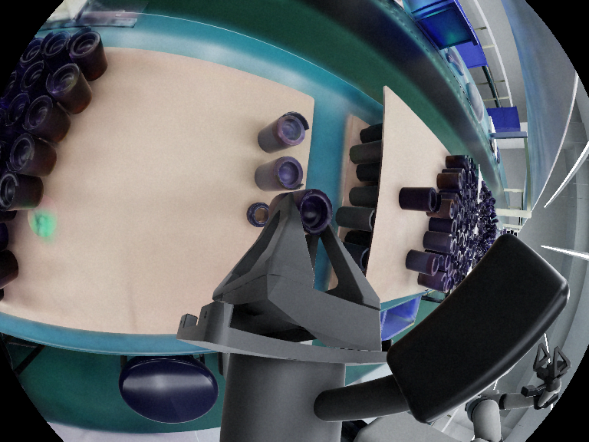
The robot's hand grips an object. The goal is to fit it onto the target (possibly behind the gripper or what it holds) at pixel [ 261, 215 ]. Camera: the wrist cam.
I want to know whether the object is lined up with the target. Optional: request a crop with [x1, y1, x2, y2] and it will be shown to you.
[210, 140, 340, 270]
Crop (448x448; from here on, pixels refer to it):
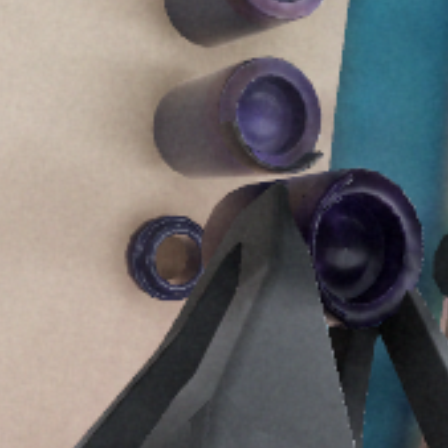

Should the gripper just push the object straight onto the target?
Not yet. Tilt the object's rear end 2° toward the bottom of the picture and 5° further from the camera, pivoting on its leading end. Move the object 6 mm toward the bottom of the picture. Then push it straight on.
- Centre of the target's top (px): x=179, y=259
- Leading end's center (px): x=260, y=247
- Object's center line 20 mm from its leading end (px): x=301, y=248
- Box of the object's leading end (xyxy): [199, 183, 316, 312]
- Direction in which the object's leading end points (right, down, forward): [-0.47, -0.04, 0.88]
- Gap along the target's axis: 41 mm
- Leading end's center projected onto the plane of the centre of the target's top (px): x=187, y=240
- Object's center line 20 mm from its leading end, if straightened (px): x=307, y=252
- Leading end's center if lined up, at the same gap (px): x=250, y=271
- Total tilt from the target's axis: 5°
